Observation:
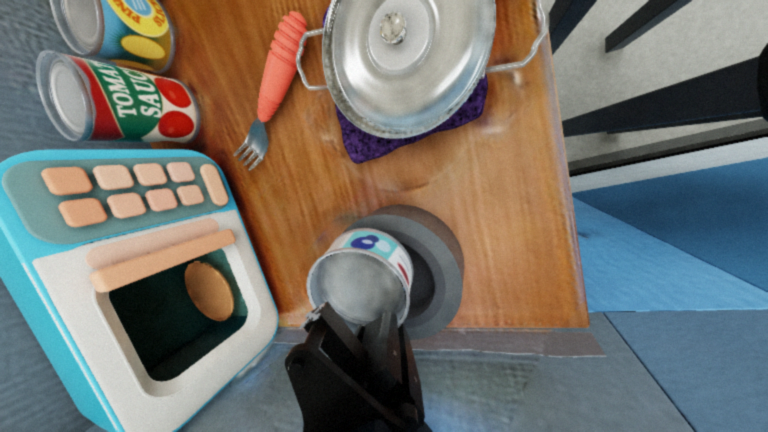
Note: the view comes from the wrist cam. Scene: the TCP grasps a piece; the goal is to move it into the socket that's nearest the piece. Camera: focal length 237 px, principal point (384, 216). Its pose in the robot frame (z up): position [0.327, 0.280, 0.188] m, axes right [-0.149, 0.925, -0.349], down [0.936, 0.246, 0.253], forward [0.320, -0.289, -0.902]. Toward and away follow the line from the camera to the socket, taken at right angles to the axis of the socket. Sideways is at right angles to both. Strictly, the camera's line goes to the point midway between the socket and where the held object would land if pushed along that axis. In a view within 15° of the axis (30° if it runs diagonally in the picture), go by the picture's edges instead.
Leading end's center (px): (369, 268)
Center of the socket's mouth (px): (390, 281)
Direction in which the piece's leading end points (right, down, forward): [0.19, -0.33, 0.92]
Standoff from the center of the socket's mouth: 8.0 mm
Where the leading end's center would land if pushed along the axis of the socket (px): (373, 263)

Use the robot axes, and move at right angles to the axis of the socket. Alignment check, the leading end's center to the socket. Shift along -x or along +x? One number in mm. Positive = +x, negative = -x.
9.6

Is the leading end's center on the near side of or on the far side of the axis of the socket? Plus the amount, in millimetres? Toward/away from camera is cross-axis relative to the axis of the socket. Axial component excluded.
2.5 mm to the near side

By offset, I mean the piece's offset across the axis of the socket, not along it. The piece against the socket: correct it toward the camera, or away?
away

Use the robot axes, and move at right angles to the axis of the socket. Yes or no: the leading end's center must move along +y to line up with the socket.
Yes

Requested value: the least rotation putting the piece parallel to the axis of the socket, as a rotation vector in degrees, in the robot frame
[10, -3, 0]

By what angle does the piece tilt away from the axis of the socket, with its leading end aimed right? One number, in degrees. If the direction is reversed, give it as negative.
-10

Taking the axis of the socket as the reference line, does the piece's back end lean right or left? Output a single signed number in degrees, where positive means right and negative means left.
10

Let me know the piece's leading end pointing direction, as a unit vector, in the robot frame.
[-0.05, -0.17, -0.98]
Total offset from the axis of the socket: 18.3 mm
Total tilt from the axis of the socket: 10 degrees
